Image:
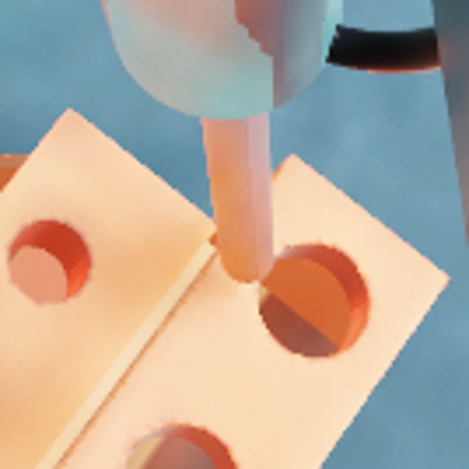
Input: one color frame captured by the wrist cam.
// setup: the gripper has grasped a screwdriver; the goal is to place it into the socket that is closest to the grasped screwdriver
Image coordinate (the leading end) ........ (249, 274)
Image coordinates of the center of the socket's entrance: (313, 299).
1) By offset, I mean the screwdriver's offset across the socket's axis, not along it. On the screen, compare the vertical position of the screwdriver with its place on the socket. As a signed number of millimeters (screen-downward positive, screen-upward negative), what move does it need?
+1.9 mm
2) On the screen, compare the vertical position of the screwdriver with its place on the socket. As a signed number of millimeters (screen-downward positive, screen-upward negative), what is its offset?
-1.9 mm
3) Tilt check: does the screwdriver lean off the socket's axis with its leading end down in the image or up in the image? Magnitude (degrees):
0.6° down
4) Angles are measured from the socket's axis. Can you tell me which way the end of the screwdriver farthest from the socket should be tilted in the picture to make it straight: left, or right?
Right
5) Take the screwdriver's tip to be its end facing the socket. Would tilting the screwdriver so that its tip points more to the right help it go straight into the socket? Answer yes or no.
no
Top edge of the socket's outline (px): (312, 242)
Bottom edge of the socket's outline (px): (315, 357)
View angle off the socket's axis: 19.0°
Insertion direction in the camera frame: [-0.21, 0.37, 0.90]
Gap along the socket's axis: 2.7 mm
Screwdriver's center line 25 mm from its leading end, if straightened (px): (308, 223)
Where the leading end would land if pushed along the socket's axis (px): (243, 279)
